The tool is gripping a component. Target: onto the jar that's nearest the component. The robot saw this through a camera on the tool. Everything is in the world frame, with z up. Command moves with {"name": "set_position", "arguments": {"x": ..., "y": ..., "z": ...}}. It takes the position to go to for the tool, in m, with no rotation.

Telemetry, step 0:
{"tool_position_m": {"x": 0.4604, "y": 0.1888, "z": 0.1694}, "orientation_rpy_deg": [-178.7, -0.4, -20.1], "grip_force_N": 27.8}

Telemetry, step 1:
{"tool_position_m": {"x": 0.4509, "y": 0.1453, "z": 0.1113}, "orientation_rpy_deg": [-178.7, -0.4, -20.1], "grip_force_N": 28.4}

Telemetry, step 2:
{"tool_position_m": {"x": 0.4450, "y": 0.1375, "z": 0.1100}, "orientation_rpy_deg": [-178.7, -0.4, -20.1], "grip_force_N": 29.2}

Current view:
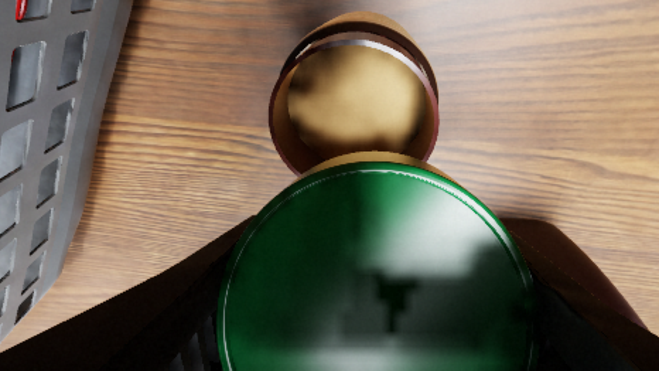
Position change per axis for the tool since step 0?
{"x": -0.0154, "y": -0.0513, "z": -0.0594}
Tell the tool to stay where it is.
{"name": "set_position", "arguments": {"x": 0.4450, "y": 0.1375, "z": 0.1100}}
